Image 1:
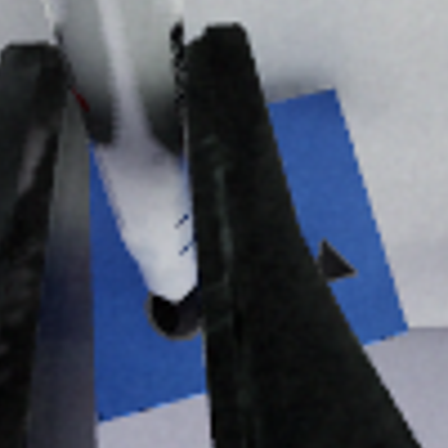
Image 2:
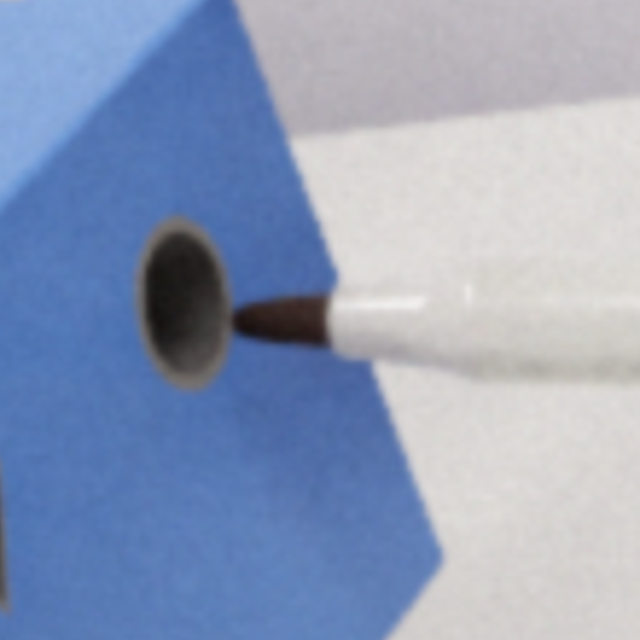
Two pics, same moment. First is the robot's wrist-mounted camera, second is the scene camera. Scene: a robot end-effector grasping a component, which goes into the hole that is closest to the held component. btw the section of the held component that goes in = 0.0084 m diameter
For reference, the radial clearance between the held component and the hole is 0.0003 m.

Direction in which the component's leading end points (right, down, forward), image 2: [-0.98, 0.01, 0.21]
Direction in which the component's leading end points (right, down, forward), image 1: [-0.02, 0.41, 0.91]
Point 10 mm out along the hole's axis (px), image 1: x=190, y=302
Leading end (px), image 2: x=231, y=321
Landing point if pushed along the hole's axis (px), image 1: x=173, y=298
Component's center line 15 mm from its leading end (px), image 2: x=467, y=319
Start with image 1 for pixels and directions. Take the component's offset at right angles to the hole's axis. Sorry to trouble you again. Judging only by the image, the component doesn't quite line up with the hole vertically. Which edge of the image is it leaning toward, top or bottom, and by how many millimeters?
Top, 2 mm
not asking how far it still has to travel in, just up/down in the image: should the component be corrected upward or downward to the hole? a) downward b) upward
a
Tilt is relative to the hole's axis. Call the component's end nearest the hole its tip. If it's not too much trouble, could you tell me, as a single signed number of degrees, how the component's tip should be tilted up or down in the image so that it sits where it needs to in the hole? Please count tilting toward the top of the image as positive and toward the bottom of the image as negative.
+8°
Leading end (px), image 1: x=176, y=297
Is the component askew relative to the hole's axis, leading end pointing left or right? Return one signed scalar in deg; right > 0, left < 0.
13
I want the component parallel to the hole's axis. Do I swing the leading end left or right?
Left
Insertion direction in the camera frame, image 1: [-0.26, 0.27, 0.93]
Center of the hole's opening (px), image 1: x=178, y=308
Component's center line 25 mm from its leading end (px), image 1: x=167, y=254
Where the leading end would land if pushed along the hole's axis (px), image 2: x=196, y=324
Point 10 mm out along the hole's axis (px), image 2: x=322, y=289
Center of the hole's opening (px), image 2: x=184, y=304
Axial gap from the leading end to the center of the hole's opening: 3 mm
